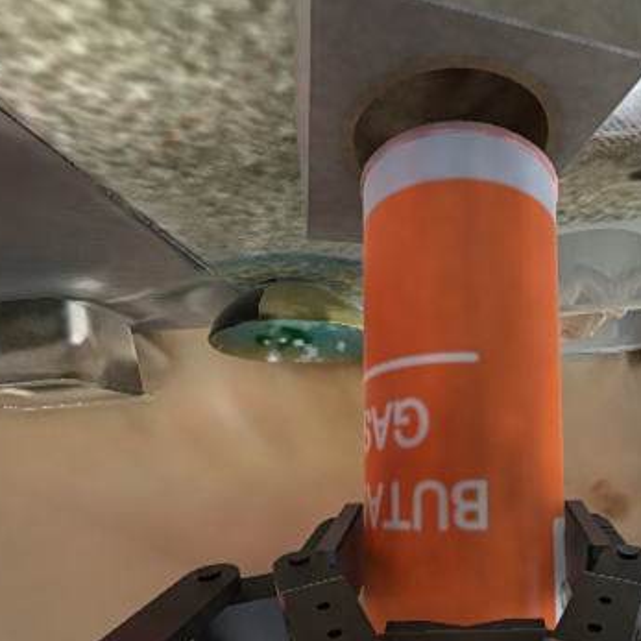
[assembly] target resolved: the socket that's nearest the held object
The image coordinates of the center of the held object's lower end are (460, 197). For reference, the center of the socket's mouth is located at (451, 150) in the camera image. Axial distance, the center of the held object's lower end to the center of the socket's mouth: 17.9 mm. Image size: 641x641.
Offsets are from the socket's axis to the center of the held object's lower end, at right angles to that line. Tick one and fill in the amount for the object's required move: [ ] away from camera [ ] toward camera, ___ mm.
Away from camera, 2.8 mm
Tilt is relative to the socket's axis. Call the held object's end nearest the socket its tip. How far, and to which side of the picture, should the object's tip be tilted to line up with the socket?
4° to the left
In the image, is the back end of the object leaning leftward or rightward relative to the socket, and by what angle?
Leftward, 4°
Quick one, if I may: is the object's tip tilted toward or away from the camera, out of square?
Away
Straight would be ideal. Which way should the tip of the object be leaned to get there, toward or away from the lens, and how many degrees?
Toward the lens, 5°
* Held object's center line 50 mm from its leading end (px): (462, 341)
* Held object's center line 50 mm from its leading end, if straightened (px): (473, 344)
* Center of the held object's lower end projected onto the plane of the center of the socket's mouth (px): (454, 144)
